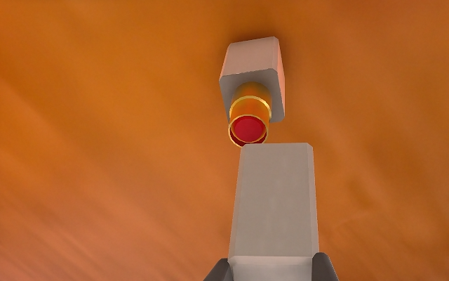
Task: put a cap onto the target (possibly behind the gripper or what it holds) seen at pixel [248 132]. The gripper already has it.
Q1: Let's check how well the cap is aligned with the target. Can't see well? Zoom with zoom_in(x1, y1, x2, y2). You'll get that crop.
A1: zoom_in(180, 31, 430, 281)
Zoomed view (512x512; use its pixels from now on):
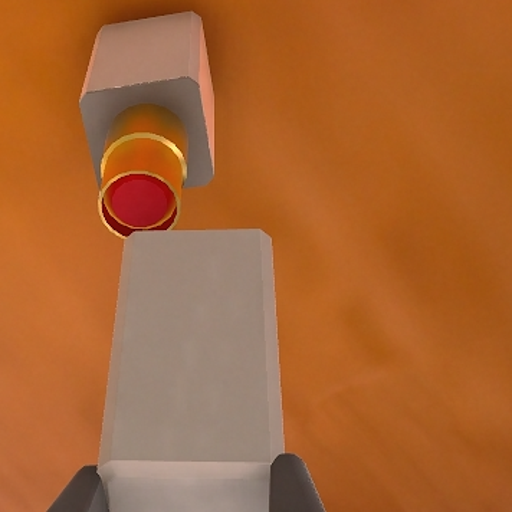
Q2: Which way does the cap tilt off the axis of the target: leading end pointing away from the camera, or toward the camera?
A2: toward
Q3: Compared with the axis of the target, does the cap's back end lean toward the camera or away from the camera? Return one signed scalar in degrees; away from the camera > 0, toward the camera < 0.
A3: +6
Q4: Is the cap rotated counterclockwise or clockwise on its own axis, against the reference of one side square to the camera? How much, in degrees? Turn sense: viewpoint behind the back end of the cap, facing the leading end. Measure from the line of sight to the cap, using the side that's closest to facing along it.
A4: counterclockwise, 3 deg
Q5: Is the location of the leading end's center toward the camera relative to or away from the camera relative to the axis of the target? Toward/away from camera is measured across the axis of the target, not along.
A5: away
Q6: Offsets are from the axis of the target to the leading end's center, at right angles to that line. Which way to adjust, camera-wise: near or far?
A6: Near.
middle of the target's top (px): (139, 207)
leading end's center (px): (199, 286)
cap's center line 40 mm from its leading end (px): (193, 503)
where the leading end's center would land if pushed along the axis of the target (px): (200, 241)
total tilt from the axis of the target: 6 deg
